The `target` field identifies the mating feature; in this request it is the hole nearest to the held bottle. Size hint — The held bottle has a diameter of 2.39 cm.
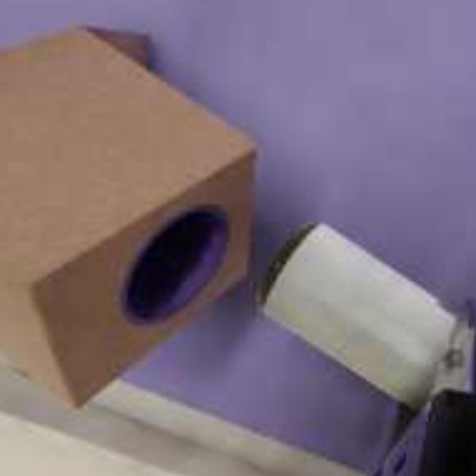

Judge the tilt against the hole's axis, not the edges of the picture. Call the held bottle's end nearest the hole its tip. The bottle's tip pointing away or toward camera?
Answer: toward

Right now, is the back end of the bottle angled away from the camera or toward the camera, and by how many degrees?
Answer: Away from the camera, 8 degrees

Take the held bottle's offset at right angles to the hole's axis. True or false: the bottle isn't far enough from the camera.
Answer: False

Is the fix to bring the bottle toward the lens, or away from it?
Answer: Toward the lens, 6.6 mm.

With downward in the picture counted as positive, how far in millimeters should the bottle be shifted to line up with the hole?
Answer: +13.8 mm

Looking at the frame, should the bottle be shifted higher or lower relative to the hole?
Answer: Lower
